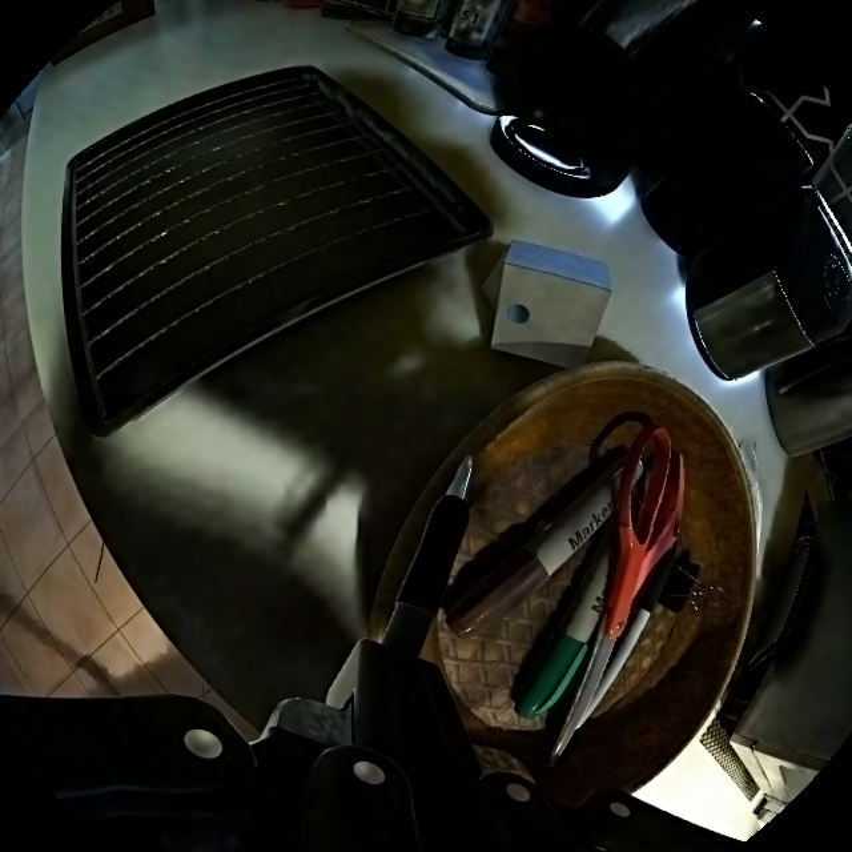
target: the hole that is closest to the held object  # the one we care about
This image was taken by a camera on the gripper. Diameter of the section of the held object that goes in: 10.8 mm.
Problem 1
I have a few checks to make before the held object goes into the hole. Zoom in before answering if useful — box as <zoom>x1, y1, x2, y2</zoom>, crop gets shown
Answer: <zoom>250, 160, 700, 610</zoom>
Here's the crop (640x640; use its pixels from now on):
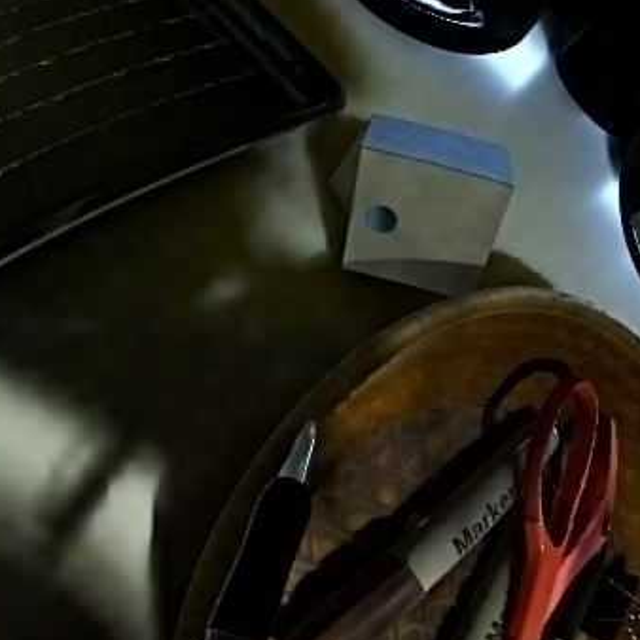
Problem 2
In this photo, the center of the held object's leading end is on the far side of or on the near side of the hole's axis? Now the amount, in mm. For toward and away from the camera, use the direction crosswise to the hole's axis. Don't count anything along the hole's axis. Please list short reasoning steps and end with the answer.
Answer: Leading end at [313, 424], hole at [380, 219]
Gap along the axis ≈ 92.8 mm
Pushed straight in, it lands at [376, 204]
Its miss has a component of 13.3 px to the near side
Scale that way ≈ 2.43 px/mm
Offset = 13.3 / 2.43 = 5.5 mm
So: 5.5 mm to the near side
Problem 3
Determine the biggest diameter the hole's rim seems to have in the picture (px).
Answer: 33
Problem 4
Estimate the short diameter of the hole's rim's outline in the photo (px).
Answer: 27
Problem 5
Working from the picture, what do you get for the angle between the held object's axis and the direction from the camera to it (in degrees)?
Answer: 56
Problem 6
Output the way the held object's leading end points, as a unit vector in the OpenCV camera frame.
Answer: [0.34, -0.74, 0.59]
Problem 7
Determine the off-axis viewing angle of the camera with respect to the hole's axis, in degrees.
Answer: 32
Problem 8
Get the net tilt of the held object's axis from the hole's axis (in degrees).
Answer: 1
